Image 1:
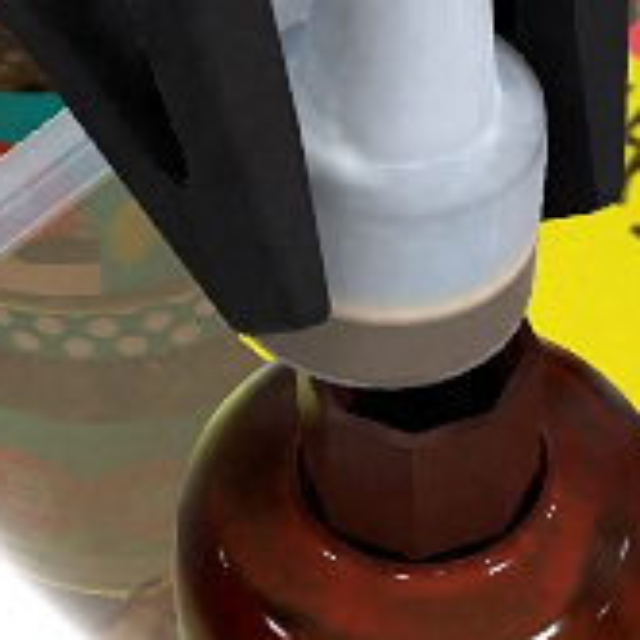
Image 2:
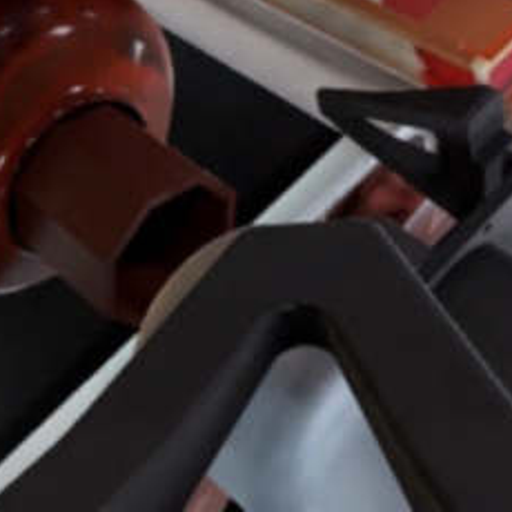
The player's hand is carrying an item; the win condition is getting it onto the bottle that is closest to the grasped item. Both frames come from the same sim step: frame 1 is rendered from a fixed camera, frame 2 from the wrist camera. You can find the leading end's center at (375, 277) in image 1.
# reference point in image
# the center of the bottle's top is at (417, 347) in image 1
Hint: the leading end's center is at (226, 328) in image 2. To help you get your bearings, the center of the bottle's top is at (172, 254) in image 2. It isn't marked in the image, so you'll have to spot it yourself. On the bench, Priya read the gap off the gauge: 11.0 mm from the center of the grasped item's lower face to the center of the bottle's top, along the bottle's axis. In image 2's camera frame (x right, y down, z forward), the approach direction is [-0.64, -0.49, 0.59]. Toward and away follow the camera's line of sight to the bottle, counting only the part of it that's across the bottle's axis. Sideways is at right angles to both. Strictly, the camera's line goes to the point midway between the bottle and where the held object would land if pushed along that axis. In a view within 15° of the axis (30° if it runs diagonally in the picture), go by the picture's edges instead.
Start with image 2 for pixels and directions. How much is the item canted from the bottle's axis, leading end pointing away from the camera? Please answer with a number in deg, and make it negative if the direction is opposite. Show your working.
If it were straight, the item would be seen about 62° from end-on
It's seen about 53° from end-on
Its rear end leans 62 - 53 = 9° towards the camera, so its leading end points away from the camera
Final answer: 9

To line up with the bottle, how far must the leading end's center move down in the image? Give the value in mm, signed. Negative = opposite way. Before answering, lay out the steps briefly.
Leading end at (226, 328), bottle at (172, 254)
Gap along the axis ≈ 11.0 mm
Pushed straight on, it lands at (165, 277)
Its miss has a component of 22.8 px down in the image
Scale that way ≈ 8.11 px/mm
Offset = 22.8 / 8.11 = 2.8 mm
Final answer: -2.8

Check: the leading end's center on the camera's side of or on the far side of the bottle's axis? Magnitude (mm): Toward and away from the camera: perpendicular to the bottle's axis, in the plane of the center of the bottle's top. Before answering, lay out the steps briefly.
Image 2: leading end at (226, 328), bottle at (172, 254)
Image 1: leading end at (375, 277), bottle at (417, 347)
Let g be the gap along the axis, d the offset away from image 2's camera, and s the offset downward in image 2
s ≈ 2.8 mm
In image 2 it looks 10.4 mm out along the axis: 0.84 g + 0.54 d - 0.01 s = 10.4
In image 1 it looks 6.3 mm out along the axis: 0.59 g - 0.66 d + 0.46 s = 6.3
Solving: g = 11.0 mm, d = 2.2 mm
Final answer: 2.2 mm to the far side
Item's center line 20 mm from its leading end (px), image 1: (390, 113)
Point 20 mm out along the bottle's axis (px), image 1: (413, 212)
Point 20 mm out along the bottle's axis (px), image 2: (291, 349)
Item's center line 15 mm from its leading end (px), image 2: (314, 400)
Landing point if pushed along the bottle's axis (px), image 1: (378, 350)
